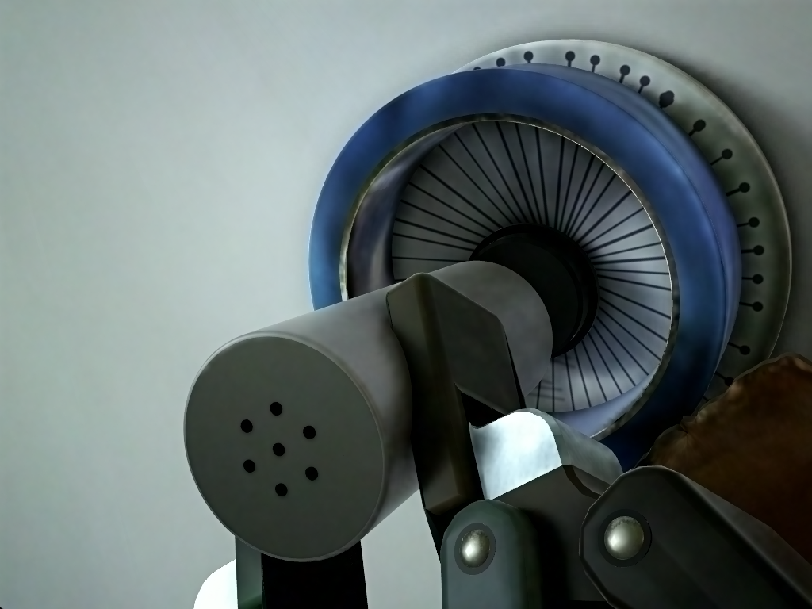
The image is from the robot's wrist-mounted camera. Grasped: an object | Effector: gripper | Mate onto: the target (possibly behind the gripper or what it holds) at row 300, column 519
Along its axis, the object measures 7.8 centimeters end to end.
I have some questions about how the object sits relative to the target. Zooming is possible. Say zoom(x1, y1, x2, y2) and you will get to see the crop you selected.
zoom(170, 149, 630, 609)
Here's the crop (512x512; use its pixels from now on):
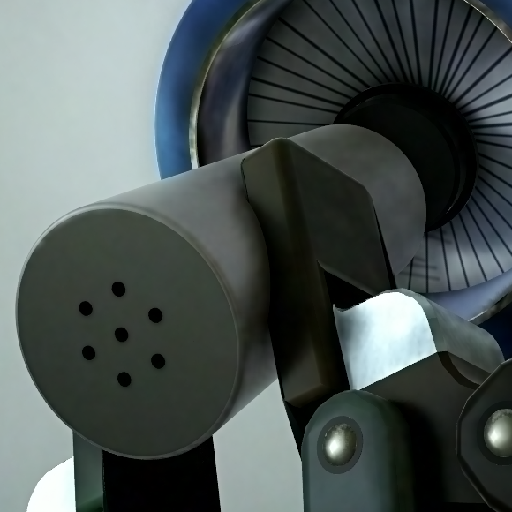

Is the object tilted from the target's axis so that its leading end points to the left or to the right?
left

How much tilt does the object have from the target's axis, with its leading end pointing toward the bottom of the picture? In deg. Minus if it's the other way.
7

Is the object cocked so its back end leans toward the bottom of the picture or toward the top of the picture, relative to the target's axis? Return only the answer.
up

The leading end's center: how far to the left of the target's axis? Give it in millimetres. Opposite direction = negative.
0

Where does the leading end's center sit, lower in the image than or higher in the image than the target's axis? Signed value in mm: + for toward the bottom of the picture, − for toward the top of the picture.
0
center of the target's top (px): x=389, y=169
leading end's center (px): x=344, y=207
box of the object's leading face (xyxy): [267, 124, 425, 289]
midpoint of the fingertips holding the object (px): x=216, y=225
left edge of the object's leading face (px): x=267, y=196
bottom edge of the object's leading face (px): x=338, y=288
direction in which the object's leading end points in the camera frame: [0.41, -0.16, 0.90]
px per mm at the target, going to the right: 4.6
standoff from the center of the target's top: 25 mm
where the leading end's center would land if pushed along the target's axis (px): x=388, y=171
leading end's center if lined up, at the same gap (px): x=344, y=205
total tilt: 7 degrees
